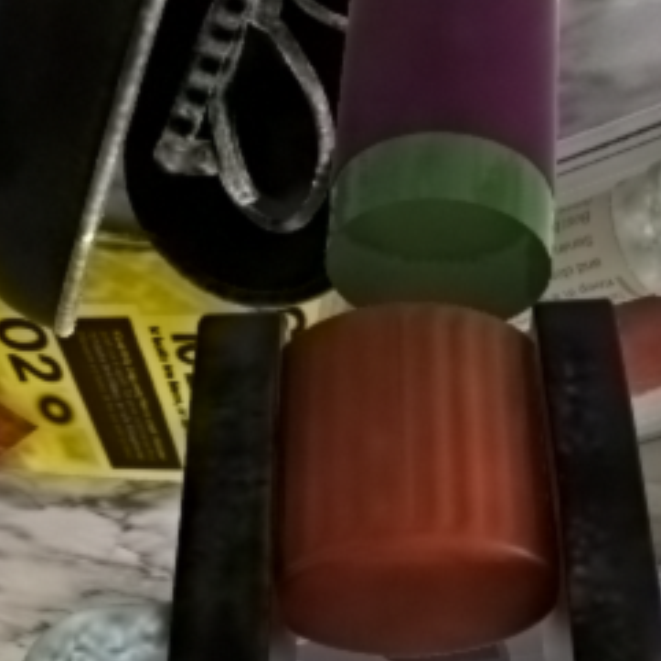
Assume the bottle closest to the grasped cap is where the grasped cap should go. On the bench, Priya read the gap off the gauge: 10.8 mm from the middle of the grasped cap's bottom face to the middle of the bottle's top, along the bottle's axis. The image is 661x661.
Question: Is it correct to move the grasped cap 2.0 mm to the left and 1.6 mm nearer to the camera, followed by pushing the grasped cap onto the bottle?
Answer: No. That move goes the wrong way. Tilt the grasped cap's rear end 5° to the left, pivoting on its leading end. Move the grasped cap 2.0 mm to the right and 1.6 mm nearer to the camera. Then push it straight on.
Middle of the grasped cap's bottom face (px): [407, 378]
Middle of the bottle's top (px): [437, 270]
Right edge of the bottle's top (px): [552, 277]
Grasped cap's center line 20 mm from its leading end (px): [413, 588]
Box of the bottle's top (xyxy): [324, 199, 552, 333]
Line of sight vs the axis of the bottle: 54°
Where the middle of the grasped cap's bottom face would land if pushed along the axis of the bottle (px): [414, 279]
